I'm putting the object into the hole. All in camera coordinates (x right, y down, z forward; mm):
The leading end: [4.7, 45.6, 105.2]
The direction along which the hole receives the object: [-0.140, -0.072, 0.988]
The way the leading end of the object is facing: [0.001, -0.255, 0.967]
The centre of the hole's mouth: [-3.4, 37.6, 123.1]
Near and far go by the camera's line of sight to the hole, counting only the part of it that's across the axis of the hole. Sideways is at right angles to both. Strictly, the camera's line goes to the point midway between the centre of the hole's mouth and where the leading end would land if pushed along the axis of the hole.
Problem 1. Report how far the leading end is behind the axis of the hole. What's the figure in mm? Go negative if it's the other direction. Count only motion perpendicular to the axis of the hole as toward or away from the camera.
8

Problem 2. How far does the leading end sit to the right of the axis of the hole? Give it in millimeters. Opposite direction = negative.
3

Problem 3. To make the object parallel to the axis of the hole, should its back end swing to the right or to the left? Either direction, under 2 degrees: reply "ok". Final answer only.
Right

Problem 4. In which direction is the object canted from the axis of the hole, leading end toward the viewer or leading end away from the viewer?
Toward
